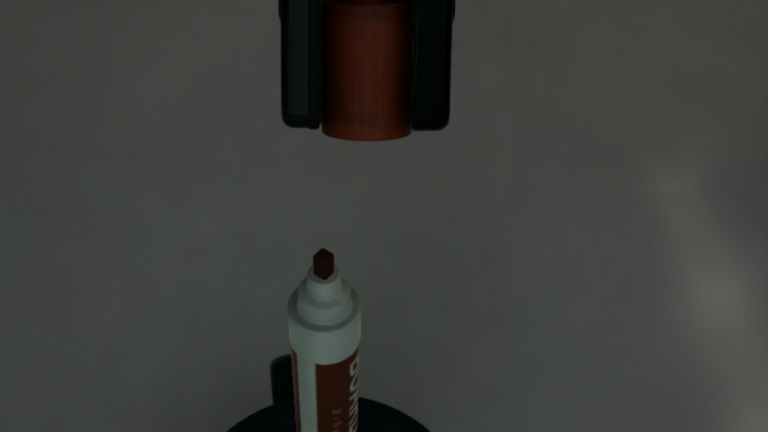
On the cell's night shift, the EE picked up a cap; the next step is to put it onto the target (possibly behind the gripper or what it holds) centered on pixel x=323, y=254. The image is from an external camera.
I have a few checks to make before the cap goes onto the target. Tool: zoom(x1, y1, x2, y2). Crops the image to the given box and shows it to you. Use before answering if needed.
zoom(170, 0, 580, 410)
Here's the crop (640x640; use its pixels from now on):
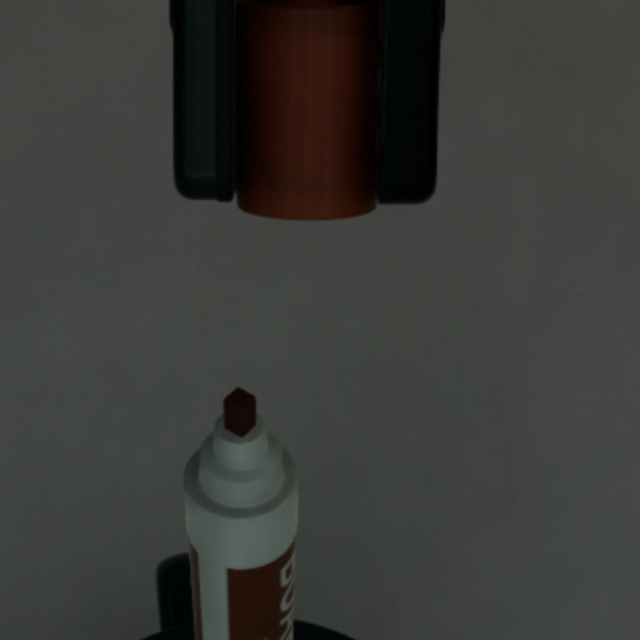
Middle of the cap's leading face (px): (306, 206)
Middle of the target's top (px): (239, 397)
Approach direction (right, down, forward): [-0.03, 0.74, 0.68]
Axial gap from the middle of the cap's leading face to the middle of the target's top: 34.8 mm
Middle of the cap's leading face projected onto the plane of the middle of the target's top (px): (302, 396)
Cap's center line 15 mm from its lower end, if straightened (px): (309, 107)

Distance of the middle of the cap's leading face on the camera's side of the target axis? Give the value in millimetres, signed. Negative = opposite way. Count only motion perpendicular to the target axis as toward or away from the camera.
-0.2

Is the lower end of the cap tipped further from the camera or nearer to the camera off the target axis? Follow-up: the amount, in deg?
26° nearer
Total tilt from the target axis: 26°
